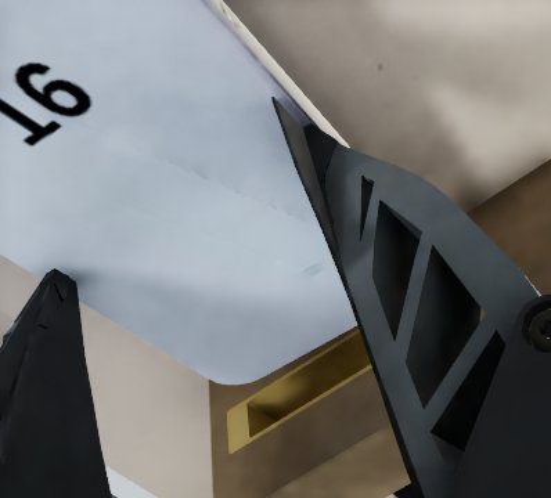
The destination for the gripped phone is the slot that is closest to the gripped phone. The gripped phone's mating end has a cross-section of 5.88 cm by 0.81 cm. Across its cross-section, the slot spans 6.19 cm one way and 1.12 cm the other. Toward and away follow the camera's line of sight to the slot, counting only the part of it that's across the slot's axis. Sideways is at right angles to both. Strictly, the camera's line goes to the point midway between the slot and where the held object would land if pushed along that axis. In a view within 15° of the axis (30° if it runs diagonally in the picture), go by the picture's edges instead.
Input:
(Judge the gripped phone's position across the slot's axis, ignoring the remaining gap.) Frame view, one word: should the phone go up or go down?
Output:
down
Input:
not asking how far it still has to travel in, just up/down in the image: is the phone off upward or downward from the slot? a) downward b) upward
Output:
b
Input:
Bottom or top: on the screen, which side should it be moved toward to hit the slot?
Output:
bottom
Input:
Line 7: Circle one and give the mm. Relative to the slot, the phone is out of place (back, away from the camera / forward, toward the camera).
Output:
Forward, toward the camera, 5.0 mm
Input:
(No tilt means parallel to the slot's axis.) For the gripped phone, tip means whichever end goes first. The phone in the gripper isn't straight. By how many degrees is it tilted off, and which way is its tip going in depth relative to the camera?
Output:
6.9°, tip away from the camera
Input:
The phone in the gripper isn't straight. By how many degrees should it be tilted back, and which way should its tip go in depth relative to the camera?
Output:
6.9°, tip toward the camera
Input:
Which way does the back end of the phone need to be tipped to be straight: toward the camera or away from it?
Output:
The back end needs to be tipped away from the camera.
